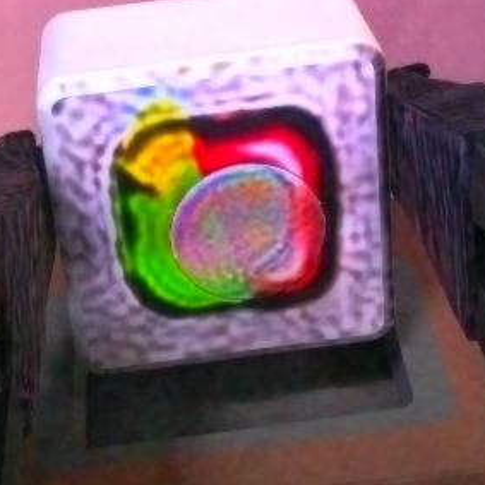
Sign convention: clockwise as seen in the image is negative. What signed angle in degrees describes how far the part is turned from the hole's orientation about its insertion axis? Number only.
1.5
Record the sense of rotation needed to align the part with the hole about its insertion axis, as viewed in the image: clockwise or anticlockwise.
clockwise
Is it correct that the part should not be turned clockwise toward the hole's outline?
No
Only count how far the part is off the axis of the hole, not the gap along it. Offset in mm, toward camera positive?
-3 mm
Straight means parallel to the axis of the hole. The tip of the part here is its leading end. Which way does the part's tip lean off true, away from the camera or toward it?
Toward
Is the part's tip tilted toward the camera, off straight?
Yes.
